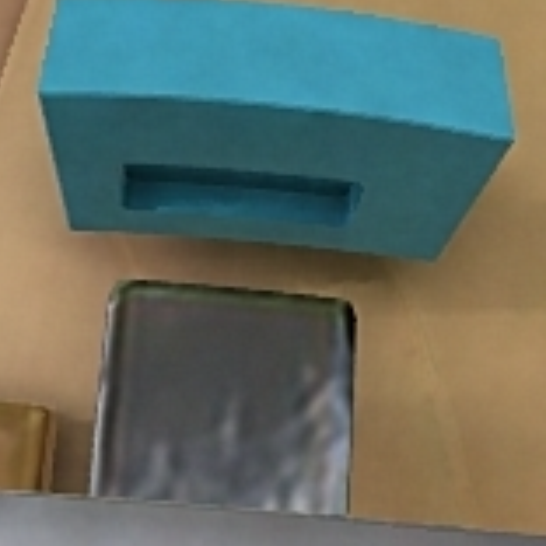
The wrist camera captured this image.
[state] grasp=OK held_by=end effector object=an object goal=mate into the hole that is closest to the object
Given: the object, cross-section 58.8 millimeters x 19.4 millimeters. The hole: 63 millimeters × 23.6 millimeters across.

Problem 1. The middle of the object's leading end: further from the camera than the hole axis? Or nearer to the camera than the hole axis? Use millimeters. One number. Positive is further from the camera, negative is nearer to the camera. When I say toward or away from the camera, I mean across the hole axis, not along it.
-4
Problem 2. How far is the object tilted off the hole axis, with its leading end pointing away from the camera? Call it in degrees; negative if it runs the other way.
-3
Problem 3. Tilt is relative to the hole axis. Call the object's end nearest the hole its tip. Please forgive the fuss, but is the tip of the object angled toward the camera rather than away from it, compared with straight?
Yes
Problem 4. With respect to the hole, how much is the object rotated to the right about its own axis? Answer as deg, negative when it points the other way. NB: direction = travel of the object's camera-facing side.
0
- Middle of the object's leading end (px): [232, 298]
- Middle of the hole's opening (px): [238, 194]
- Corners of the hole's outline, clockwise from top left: [116, 162], [366, 183], [347, 228], [121, 209]
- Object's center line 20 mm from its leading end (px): [226, 375]
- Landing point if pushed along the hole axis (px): [238, 186]
